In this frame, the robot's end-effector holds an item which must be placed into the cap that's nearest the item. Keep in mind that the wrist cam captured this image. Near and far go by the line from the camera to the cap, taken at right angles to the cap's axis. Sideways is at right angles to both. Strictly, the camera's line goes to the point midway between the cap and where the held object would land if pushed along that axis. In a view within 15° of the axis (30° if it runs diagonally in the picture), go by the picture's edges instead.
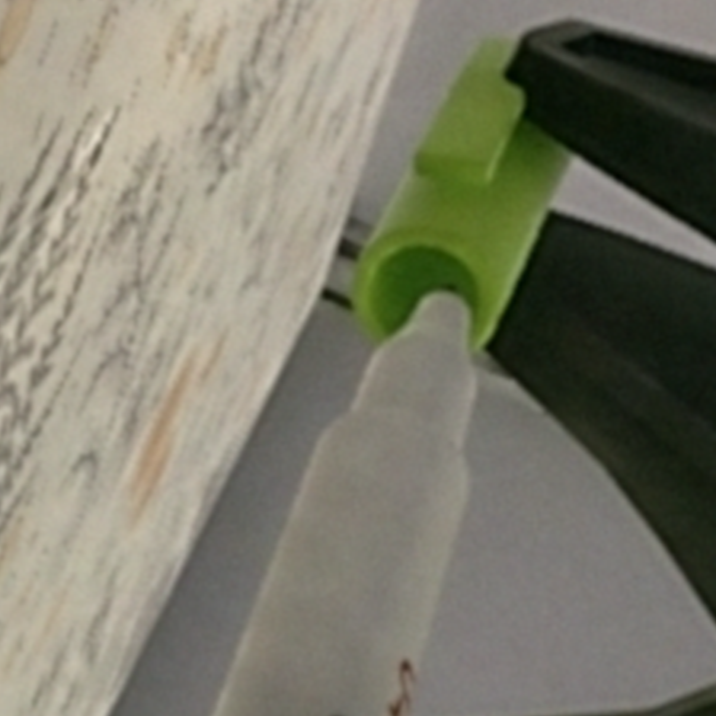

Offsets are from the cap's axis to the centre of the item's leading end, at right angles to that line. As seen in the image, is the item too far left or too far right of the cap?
Too far right

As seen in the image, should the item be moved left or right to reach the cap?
Left

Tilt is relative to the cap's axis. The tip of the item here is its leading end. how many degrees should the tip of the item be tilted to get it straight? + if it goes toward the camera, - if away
-7°

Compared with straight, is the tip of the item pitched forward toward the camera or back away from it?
The tip is pitched forward toward the camera.

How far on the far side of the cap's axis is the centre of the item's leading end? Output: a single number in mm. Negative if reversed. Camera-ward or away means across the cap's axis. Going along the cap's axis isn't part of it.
-3.1

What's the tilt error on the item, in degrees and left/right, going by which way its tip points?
4° left

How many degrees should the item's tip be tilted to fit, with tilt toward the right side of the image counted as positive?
4°
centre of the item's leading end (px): (452, 287)
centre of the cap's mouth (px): (424, 297)
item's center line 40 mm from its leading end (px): (338, 632)
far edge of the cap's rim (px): (401, 343)
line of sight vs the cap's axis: 26°
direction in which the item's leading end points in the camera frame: [0.24, -0.48, 0.84]
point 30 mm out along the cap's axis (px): (330, 480)
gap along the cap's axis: 2.8 mm
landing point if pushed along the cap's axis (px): (460, 272)
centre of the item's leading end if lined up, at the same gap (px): (416, 312)
